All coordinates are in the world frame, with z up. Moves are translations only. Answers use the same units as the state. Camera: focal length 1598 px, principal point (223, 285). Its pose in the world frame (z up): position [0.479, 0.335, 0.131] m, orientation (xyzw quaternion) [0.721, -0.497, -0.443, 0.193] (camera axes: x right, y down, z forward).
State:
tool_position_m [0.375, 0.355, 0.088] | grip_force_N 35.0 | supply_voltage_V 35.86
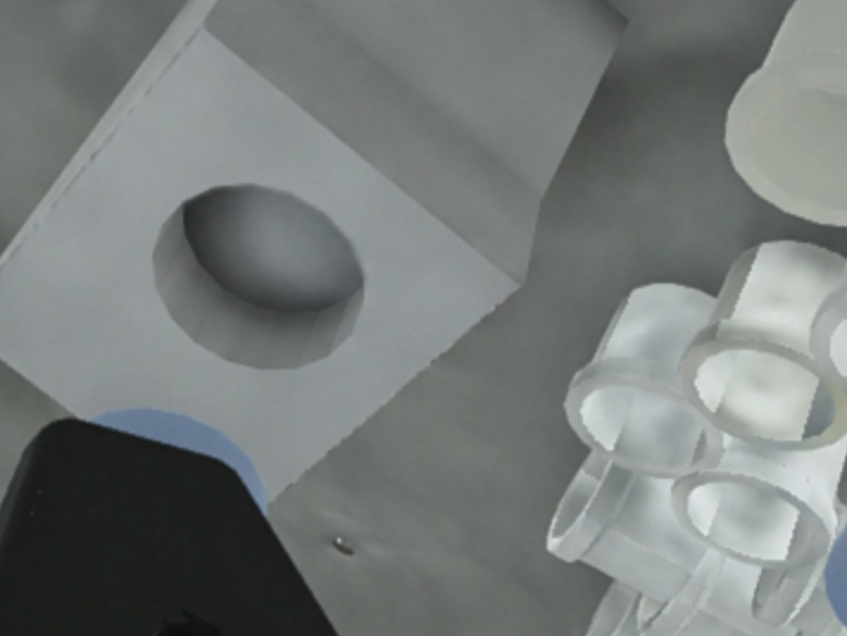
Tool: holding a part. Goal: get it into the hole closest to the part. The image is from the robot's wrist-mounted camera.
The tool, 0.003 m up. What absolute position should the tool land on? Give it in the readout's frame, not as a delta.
[0.375, 0.355, 0.091]
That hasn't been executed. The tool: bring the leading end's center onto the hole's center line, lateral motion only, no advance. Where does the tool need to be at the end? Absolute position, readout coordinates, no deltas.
[0.372, 0.355, 0.089]
